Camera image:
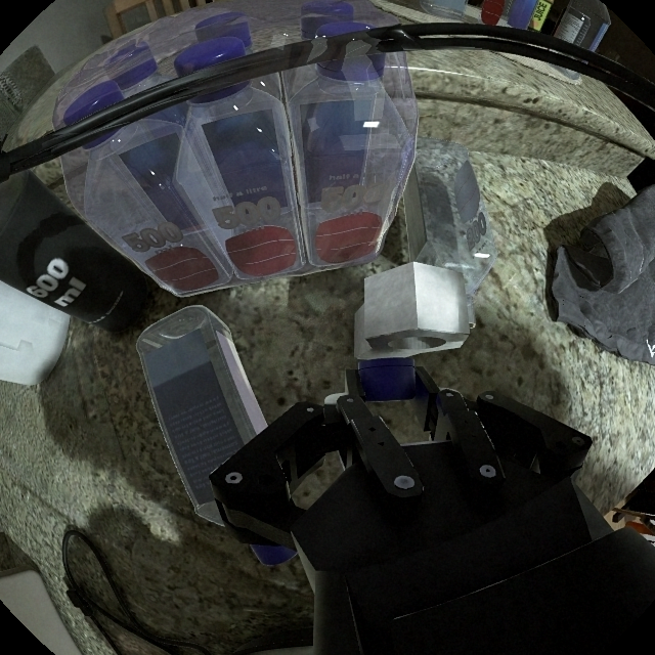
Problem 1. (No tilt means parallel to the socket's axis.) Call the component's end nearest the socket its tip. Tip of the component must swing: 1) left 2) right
2

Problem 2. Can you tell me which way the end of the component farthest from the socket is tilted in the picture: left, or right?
Right

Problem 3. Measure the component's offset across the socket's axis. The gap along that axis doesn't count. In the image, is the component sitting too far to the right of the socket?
No

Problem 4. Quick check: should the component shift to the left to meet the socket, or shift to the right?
It should shift to the right.
